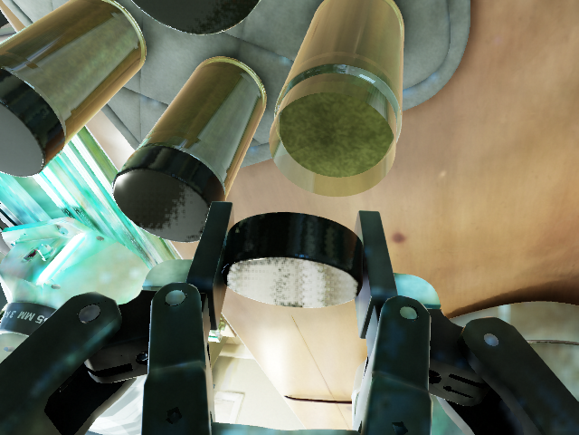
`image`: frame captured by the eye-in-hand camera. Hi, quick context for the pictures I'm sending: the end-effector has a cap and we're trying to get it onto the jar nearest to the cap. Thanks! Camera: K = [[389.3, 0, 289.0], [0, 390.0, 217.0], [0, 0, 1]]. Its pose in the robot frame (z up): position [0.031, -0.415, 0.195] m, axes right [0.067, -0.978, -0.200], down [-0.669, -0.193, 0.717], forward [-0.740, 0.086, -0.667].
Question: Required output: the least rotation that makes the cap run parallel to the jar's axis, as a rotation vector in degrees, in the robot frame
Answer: [-7, 12, 0]
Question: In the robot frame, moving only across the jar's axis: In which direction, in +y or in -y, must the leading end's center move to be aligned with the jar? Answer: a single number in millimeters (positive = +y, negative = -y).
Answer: -5.5
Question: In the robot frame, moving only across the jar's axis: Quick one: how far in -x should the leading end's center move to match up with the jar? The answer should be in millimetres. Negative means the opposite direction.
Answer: -24.4
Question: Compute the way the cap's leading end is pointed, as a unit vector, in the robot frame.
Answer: [0.21, 0.12, -0.97]
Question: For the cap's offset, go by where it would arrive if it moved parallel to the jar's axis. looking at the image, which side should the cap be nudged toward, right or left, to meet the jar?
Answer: right
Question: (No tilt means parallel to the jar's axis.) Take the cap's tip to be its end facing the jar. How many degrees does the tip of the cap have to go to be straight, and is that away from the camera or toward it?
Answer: 12.0°, away from the camera
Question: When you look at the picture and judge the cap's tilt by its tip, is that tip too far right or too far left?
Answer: The tip is too far left.
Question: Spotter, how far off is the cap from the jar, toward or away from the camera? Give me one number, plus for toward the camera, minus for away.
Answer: -24.6 mm
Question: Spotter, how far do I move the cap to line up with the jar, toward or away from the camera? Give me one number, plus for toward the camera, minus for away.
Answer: +24.6 mm
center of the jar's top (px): (333,134)
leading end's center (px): (294,246)
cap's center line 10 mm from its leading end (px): (291,275)
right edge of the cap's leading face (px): (361,254)
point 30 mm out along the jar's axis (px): (320,196)
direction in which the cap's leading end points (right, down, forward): [0.10, -0.86, 0.50]
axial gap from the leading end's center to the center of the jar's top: 30.1 mm
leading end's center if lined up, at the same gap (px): (320,196)
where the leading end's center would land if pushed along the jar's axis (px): (309,185)
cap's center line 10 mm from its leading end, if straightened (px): (288,271)
